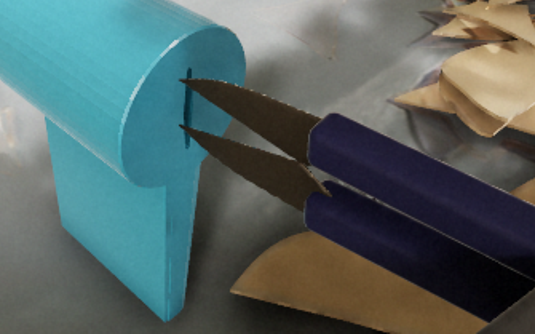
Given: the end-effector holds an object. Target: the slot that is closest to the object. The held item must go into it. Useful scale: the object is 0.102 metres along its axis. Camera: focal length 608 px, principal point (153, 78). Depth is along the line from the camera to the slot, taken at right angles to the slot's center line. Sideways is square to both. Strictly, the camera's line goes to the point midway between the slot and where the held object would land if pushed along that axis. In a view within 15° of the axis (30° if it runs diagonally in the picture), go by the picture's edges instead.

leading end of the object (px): (178, 102)
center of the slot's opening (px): (188, 110)
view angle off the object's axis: 55°
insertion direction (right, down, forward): [-0.69, -0.42, 0.59]
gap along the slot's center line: 2.3 mm
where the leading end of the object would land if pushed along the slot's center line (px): (170, 97)
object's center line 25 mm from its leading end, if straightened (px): (276, 162)
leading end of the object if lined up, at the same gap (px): (196, 115)
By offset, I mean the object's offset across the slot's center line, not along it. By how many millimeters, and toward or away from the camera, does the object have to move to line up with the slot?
8.8 mm away from the camera.
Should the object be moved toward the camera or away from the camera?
away from the camera
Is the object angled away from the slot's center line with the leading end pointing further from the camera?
yes
